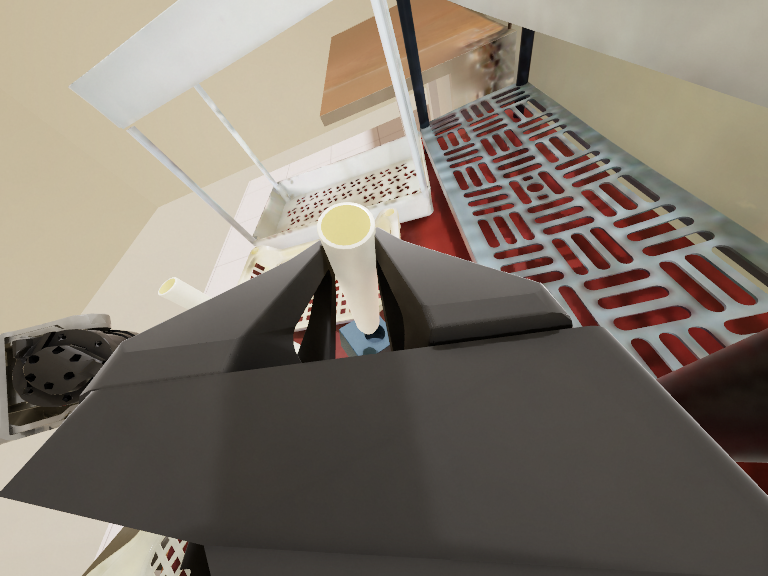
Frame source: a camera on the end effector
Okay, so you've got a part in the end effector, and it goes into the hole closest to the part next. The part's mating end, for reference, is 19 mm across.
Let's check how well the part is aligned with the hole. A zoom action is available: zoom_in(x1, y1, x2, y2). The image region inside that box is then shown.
zoom_in(310, 260, 430, 380)
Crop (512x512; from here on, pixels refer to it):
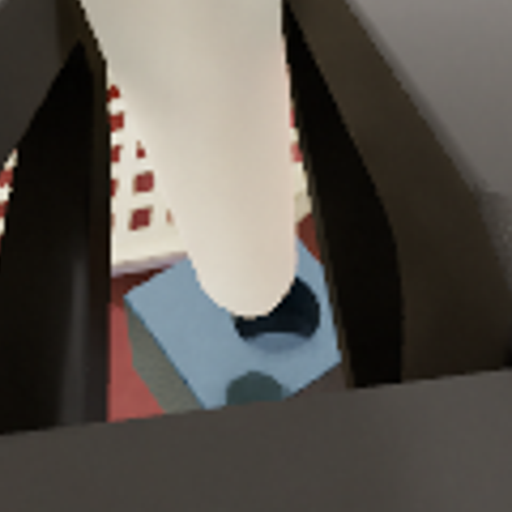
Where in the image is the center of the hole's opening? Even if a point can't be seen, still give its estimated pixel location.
[276, 311]
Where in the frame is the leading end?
[251, 281]
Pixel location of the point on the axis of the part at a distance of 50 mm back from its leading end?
[234, 206]
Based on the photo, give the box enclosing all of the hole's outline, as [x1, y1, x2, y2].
[231, 271, 320, 353]
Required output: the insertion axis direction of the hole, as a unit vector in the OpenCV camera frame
[-0.08, 0.60, 0.79]
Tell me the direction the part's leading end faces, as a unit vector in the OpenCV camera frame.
[0.00, 0.39, 0.92]
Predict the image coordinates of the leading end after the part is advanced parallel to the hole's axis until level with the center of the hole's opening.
[247, 340]
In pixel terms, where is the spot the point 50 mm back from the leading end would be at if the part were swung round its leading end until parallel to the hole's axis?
[259, 139]
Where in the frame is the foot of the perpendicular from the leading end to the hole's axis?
[282, 250]
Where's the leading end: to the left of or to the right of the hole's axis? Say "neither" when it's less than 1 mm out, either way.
Left
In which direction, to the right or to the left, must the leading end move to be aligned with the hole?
Right
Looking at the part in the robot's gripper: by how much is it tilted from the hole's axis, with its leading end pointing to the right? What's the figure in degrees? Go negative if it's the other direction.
3.5
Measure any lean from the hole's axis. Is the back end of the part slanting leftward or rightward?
It slants leftward.
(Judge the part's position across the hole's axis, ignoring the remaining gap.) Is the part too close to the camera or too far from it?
Too close
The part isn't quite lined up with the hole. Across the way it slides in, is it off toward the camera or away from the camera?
toward
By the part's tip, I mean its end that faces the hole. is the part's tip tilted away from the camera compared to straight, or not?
yes
